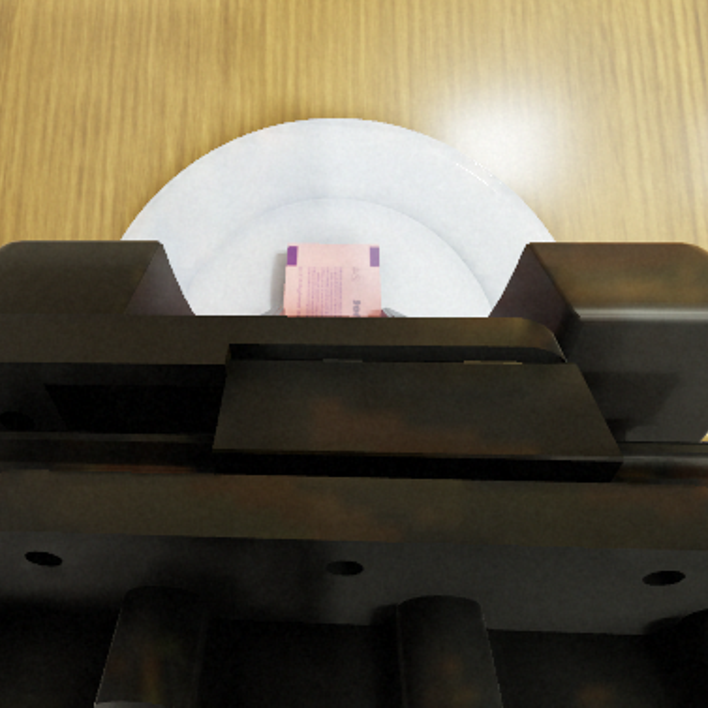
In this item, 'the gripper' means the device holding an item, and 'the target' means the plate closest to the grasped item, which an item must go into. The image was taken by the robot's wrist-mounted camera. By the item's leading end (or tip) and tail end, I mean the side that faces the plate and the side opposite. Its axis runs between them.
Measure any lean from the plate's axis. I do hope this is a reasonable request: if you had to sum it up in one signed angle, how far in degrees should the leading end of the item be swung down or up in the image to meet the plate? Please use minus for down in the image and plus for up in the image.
+8°
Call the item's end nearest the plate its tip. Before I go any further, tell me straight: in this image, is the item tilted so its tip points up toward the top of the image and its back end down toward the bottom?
No
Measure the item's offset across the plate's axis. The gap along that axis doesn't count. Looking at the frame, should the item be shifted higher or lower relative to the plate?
Lower
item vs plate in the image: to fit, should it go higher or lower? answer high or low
low
